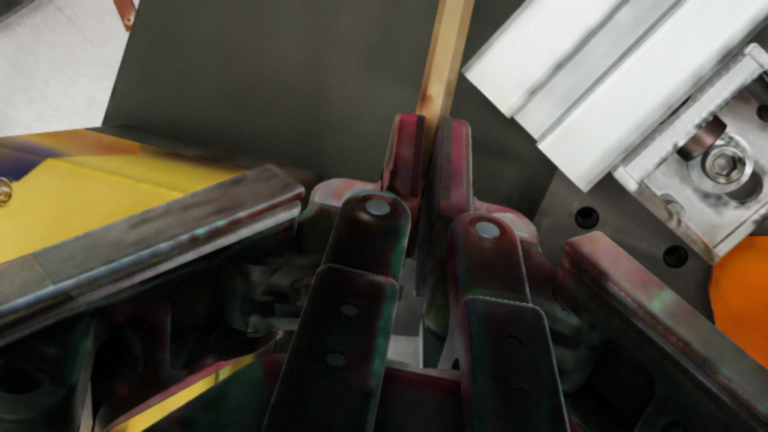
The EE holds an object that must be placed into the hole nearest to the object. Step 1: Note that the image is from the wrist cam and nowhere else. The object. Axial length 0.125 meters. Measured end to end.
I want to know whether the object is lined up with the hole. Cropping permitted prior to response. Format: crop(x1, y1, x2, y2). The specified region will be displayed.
crop(340, 220, 440, 320)
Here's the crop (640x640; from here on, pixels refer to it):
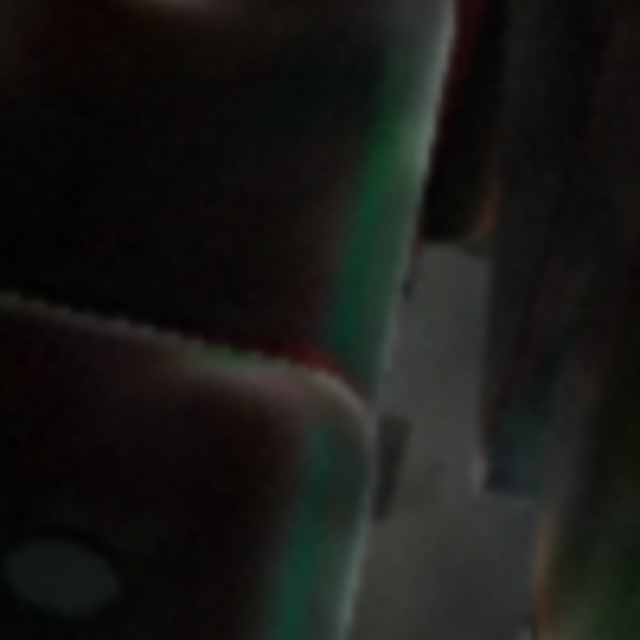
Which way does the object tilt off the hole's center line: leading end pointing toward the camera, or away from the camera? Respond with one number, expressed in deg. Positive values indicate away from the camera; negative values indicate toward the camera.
-16
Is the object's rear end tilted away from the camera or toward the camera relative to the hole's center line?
away
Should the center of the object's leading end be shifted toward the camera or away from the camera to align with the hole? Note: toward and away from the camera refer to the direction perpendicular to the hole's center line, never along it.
toward
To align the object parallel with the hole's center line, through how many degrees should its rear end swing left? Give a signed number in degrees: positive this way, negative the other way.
-2
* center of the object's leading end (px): (394, 222)
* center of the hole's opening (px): (335, 454)
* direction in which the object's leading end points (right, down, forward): [-0.20, 0.96, 0.21]
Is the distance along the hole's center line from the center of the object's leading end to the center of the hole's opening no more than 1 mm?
no
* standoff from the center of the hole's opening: 4.7 mm
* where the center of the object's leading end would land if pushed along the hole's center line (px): (365, 330)
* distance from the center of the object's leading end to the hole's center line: 8.6 mm
